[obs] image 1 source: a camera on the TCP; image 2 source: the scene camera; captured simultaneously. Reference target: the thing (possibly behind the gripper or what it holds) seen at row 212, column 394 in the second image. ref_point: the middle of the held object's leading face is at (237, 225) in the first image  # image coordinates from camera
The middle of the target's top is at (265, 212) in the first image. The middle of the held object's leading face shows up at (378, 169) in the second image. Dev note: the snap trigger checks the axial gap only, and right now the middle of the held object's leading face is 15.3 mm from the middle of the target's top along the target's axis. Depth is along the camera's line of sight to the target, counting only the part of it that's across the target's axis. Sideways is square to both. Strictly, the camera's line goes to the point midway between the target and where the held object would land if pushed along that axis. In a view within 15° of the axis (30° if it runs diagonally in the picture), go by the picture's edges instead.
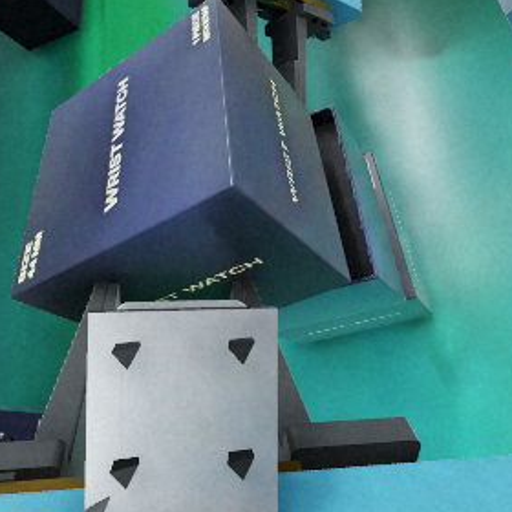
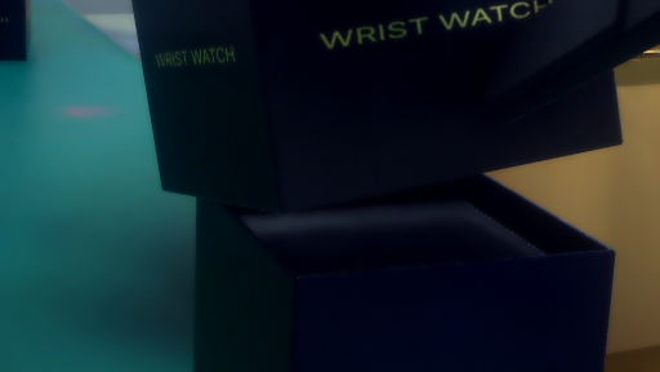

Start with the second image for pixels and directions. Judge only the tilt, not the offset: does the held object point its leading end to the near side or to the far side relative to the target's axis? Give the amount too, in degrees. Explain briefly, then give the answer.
If it were straight, the held object would be seen about 75° from end-on
It's seen about 83° from end-on
Its back end leans 83 - 75 = 8° to the far side, so its leading end points to the near side
So: Near side, 8 deg

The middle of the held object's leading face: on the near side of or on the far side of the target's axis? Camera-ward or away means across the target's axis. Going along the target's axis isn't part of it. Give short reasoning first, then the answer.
The second image: leading end at (378, 169), target at (394, 212)
The first image: leading end at (237, 225), target at (265, 212)
Let g be the gap along the axis, d the offset away from the second image's camera, and s the offset to the right in the second image
s ≈ -4.7 mm
In the second image it looks 11.2 mm out along the axis: 0.96 g + 0.29 d = 11.2
In the first image it looks 12.7 mm across the axis (down is positive): -0.89 d - 0.45 s = 12.7
Solving: g = 15.3 mm, d = -11.9 mm
So: Near side

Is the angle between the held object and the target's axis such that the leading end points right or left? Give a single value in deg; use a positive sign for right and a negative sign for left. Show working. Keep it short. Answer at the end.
Leading end at (378, 169)
30 mm back along its center line: (362, 55)
If it were straight, that would be at (384, 56)
The difference has a component of 22.3 px left
At about 3.86 px/mm, that's 22.3 / 3.86 = 5.8 mm
Its back end leans asin(5.8 / 30) = 11° that way, so its leading end points right
So: 11

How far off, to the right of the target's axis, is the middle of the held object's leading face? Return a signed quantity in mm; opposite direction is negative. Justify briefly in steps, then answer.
Leading end at (378, 169), target at (394, 212)
Gap along the axis ≈ 15.3 mm
Pushed straight on, it lands at (375, 224)
Its miss has a component of 17.6 px left
Scale that way ≈ 3.71 px/mm
Offset = 17.6 / 3.71 = 4.7 mm
So: -4.7

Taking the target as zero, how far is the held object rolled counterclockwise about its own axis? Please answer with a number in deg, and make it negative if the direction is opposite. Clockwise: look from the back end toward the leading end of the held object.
4

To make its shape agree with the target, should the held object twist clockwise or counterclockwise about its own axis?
Clockwise
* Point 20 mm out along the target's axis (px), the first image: (247, 198)
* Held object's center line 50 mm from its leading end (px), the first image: (162, 170)
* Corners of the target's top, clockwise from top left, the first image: (180, 162), (333, 102), (380, 278), (196, 324)
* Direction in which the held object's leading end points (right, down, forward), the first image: [0.56, 0.46, 0.68]
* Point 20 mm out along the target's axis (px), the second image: (397, 141)
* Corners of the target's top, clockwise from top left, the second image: (194, 179), (469, 162), (619, 251), (294, 279)
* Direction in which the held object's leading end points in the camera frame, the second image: [0.15, 0.98, 0.12]
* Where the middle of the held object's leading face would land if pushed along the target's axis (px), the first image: (251, 234)
